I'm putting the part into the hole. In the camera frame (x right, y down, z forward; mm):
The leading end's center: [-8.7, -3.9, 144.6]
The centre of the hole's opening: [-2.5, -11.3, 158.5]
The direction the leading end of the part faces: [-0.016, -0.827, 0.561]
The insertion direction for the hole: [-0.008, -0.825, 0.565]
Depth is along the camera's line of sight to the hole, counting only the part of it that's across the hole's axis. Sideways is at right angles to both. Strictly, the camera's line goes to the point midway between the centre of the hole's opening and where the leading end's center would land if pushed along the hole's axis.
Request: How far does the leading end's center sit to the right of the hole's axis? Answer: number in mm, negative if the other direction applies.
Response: -6.6
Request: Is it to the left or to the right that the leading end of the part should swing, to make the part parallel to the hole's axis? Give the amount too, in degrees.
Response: 0 degrees
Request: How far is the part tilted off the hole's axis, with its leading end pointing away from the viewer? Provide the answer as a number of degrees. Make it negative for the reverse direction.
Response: 0
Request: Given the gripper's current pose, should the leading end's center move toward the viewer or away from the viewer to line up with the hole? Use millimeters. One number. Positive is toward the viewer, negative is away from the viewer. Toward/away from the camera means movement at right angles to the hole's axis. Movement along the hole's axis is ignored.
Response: -7.1
